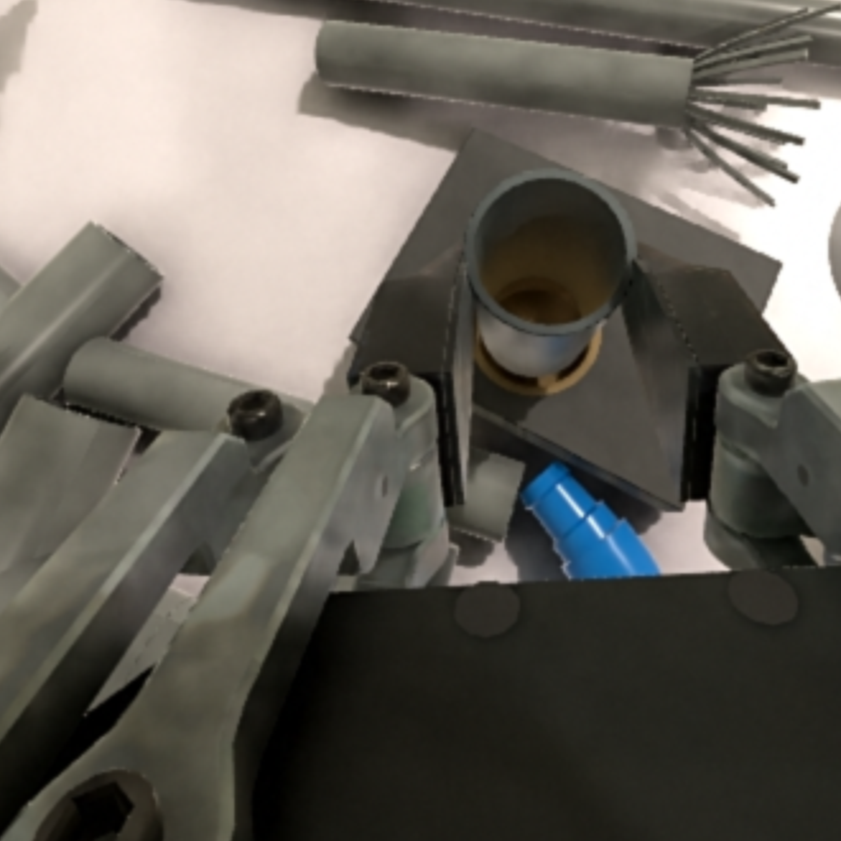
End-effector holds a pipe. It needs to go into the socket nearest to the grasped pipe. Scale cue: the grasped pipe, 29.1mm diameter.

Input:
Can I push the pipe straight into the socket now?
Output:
Not yet. Tilt the pipe's upper end 5 deg up in the image, pivoting on its bottom. Then push it straight in.
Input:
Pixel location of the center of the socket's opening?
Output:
(534, 328)
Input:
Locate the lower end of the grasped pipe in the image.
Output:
(534, 322)
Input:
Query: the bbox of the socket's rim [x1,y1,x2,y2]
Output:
[476, 273, 593, 386]
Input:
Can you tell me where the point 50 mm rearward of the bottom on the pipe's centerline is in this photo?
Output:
(543, 280)
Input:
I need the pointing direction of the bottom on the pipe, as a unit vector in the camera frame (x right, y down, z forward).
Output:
[0.01, 0.24, 0.97]
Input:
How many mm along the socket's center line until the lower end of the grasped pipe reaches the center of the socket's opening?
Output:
Can't tell exactly from nearly end-on: probably 0 to 16 mm. A look from the side would help.
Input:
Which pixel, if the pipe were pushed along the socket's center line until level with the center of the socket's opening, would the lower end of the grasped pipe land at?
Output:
(534, 329)
